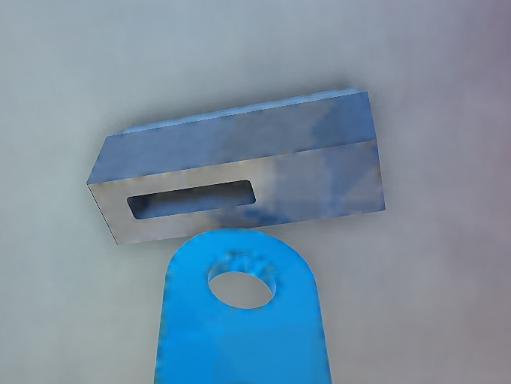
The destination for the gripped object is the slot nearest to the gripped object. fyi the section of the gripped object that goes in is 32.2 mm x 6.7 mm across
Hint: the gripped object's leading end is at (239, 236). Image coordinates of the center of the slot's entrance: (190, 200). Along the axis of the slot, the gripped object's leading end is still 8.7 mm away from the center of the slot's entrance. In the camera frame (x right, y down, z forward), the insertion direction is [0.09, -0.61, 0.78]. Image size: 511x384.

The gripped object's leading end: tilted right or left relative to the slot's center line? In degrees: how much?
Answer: left, 4.9 degrees
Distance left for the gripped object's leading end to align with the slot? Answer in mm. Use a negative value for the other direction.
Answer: 13.7
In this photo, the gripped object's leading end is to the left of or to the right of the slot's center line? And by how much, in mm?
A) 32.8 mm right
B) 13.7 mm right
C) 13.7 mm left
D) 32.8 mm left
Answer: B
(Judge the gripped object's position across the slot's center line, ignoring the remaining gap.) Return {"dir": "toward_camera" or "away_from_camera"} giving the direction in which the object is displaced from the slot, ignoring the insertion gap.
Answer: {"dir": "away_from_camera"}
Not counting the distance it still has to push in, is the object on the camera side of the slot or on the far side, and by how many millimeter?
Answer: On the far side, 1.5 mm.
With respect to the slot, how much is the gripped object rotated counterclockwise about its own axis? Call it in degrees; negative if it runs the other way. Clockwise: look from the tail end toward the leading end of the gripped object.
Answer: -21.4
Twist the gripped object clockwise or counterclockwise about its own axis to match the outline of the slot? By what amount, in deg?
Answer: counterclockwise, 21.4 degrees
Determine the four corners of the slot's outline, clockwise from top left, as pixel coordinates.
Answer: (125, 197), (249, 179), (256, 203), (135, 220)
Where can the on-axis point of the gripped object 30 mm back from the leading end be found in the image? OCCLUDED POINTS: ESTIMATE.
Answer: (241, 335)
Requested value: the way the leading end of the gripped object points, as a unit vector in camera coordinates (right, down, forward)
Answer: [0.00, -0.62, 0.79]
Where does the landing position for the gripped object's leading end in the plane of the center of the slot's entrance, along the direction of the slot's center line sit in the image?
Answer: (241, 212)
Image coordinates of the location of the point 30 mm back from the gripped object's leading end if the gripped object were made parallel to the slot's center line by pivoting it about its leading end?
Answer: (229, 335)
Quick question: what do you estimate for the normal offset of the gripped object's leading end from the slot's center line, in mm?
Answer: 13.8 mm
